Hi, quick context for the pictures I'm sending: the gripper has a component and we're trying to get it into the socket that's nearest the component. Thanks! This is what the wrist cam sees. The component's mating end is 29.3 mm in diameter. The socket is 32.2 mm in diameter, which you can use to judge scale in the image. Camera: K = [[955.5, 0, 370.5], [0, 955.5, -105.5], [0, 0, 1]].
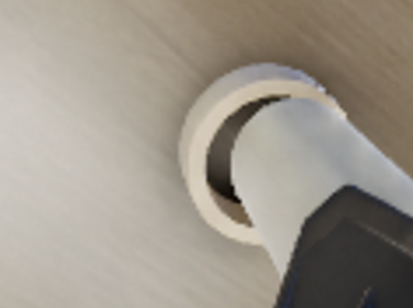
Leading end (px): (293, 159)
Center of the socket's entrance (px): (273, 162)
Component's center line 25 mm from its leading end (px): (321, 196)
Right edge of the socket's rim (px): (339, 154)
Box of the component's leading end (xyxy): [230, 96, 353, 222]
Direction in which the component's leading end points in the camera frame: [-0.31, -0.04, 0.95]
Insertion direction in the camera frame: [-0.32, -0.09, 0.94]
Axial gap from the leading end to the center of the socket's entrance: 8.4 mm
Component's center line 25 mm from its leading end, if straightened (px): (323, 201)
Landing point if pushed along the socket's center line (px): (284, 147)
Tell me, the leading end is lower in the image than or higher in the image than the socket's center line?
Higher
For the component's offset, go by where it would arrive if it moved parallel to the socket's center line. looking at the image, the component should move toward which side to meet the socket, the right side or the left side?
the left side
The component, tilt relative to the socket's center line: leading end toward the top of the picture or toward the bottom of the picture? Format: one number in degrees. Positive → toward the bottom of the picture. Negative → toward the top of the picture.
2
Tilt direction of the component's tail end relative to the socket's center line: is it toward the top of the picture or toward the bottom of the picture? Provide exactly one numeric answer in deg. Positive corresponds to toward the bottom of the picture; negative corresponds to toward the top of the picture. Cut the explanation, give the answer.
-2
